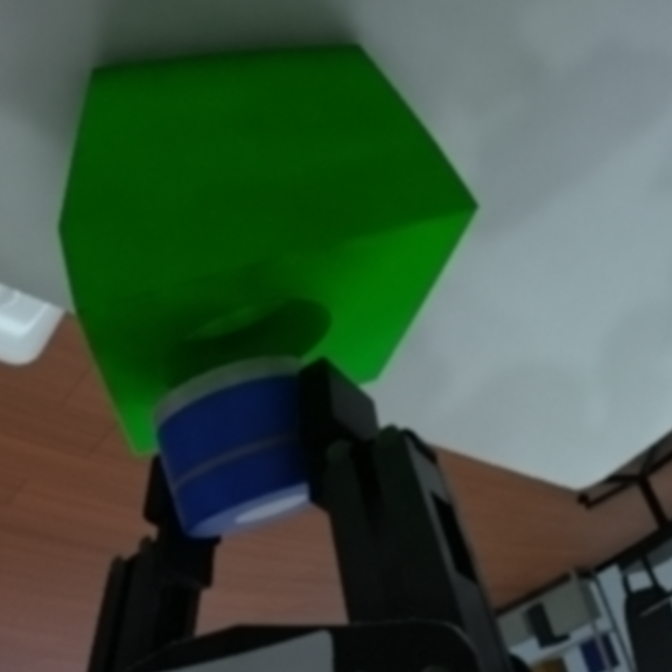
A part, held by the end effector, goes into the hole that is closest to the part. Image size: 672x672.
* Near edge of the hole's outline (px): (235, 311)
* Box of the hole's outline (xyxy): [159, 299, 331, 393]
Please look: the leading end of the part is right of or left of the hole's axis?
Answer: Left
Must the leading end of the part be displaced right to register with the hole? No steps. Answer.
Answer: Yes
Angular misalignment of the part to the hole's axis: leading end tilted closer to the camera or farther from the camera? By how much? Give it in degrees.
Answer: 1° farther
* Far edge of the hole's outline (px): (256, 380)
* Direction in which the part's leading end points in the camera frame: [-0.33, -0.82, 0.46]
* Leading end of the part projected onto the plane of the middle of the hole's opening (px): (216, 354)
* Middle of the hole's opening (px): (247, 350)
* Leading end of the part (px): (231, 396)
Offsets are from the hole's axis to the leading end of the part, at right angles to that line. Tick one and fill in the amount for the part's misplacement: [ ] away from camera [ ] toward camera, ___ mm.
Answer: Toward camera, 4 mm
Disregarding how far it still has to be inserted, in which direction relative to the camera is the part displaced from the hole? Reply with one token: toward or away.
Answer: toward
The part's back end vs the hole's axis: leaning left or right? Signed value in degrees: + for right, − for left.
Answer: -1
